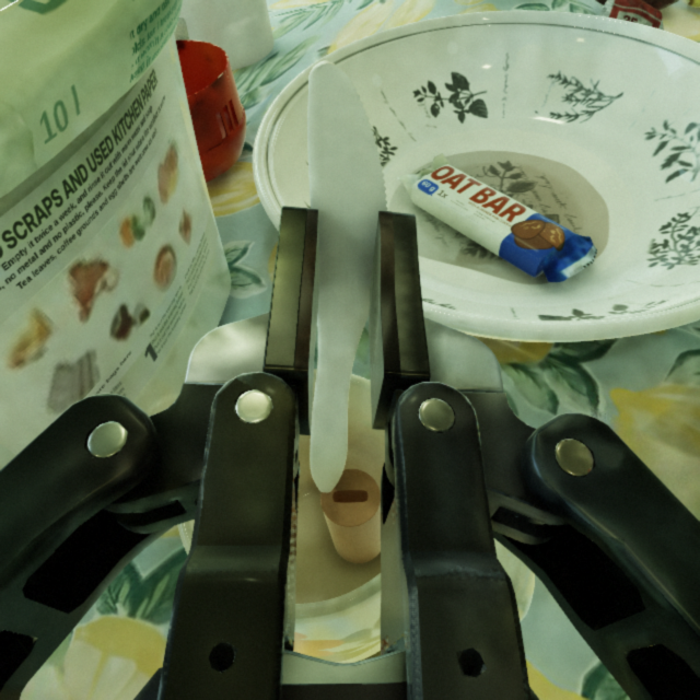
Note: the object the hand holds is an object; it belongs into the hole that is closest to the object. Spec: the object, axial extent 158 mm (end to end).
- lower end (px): [325, 491]
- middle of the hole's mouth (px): [350, 496]
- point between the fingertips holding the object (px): [348, 247]
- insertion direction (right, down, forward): [0.08, 0.61, 0.79]
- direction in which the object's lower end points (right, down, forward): [-0.06, 0.61, 0.79]
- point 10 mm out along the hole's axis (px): [348, 485]
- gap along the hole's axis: 4 mm
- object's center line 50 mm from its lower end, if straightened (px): [306, 426]
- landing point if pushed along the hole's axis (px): [326, 495]
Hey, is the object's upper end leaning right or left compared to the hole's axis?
right
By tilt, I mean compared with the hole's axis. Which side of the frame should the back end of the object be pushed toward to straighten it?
Left
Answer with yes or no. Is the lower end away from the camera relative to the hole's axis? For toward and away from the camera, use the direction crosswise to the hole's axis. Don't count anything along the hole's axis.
yes
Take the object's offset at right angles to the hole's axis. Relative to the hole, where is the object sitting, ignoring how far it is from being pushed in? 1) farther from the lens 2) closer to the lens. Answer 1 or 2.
1
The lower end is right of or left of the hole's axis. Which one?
left
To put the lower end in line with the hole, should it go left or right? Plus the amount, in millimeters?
right, 9 mm
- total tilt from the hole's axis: 8°
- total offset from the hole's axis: 9 mm
